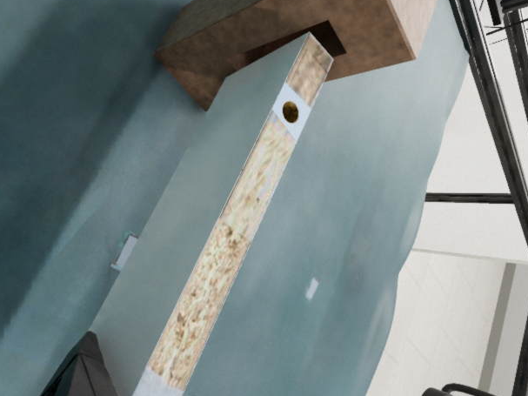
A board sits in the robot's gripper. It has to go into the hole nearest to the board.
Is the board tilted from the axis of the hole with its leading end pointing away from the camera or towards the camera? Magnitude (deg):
towards, 1°
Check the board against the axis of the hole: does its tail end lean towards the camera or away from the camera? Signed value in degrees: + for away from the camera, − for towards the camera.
1
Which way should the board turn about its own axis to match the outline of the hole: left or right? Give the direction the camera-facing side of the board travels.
right
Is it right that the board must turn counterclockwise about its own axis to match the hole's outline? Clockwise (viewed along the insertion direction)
no
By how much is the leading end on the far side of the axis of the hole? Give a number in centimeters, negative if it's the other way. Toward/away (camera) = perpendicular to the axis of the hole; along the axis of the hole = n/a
0.2
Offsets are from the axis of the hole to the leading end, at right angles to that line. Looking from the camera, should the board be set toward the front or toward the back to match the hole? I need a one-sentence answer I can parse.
It should be set toward the front.
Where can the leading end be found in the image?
[273, 69]
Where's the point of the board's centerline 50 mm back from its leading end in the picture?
[229, 157]
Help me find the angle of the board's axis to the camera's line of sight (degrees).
49°
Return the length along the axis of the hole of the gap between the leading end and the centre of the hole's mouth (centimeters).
0.7 cm
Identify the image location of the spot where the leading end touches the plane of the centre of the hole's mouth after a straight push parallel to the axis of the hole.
[278, 58]
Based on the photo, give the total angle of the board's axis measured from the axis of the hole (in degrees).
1°
